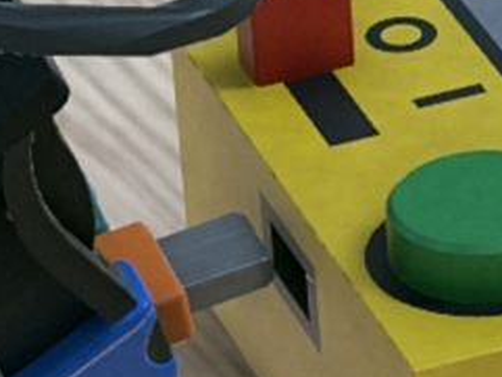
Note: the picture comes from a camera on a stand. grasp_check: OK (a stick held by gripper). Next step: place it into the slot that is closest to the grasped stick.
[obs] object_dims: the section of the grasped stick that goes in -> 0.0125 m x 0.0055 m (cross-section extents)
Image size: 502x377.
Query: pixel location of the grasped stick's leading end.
(260, 245)

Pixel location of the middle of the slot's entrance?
(290, 271)

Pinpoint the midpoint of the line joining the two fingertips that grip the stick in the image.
(109, 372)

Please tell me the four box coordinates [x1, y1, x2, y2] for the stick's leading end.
[242, 207, 277, 284]

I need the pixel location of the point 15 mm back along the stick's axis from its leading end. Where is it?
(163, 280)

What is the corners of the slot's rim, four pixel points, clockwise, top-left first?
(271, 224), (305, 273), (308, 318), (274, 268)

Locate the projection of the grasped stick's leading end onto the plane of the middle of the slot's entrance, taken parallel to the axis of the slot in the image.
(283, 239)

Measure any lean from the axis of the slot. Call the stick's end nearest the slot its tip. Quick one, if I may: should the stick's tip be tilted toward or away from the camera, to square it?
Away

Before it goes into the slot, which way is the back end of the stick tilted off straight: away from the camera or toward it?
The back end is tilted 5° away from the camera.

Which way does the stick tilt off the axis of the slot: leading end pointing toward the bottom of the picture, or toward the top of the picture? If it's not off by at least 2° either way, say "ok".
up

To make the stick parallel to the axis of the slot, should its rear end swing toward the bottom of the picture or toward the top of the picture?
up
